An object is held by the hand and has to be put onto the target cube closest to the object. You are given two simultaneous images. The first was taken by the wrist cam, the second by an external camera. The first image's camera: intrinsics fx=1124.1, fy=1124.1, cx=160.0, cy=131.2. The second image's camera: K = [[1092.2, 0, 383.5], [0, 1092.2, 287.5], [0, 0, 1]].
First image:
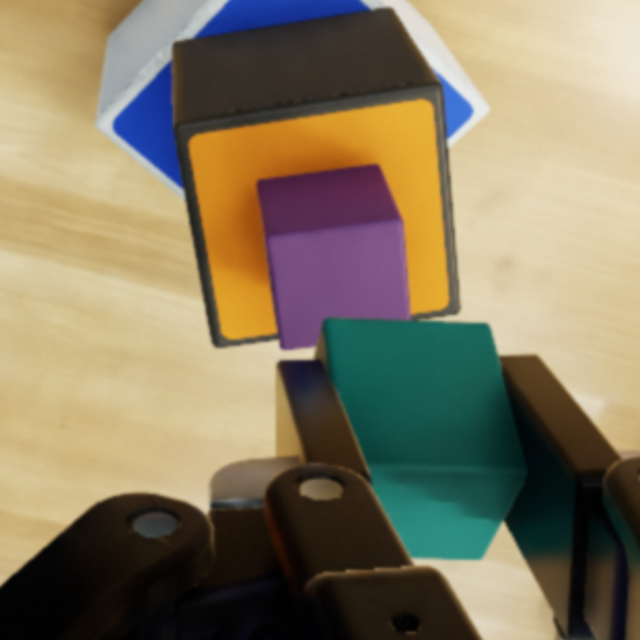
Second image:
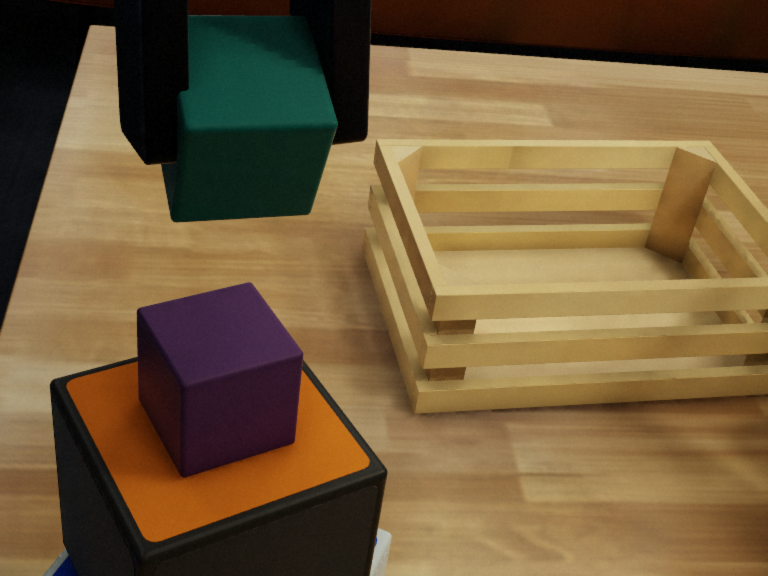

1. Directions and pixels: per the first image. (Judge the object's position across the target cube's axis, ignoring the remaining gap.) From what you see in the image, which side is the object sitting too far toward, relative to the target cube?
The right
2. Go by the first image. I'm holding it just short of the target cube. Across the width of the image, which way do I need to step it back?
To the left.
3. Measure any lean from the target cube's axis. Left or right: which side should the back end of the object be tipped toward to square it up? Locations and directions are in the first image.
Right
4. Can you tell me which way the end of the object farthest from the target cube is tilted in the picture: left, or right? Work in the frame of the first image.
Left
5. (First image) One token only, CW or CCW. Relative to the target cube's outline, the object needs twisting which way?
CCW
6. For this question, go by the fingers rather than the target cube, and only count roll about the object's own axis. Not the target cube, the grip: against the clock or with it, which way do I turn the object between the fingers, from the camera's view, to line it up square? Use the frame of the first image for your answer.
against
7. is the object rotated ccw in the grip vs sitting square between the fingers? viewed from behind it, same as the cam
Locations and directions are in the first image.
no
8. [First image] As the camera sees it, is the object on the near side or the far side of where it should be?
the near side
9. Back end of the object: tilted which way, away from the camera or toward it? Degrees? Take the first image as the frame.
Away from the camera, 19°
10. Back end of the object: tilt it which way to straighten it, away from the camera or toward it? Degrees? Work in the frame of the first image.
Toward the camera, 19°
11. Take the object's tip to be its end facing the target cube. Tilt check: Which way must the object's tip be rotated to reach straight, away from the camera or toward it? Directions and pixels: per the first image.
The tip must be rotated 19° away from the camera.
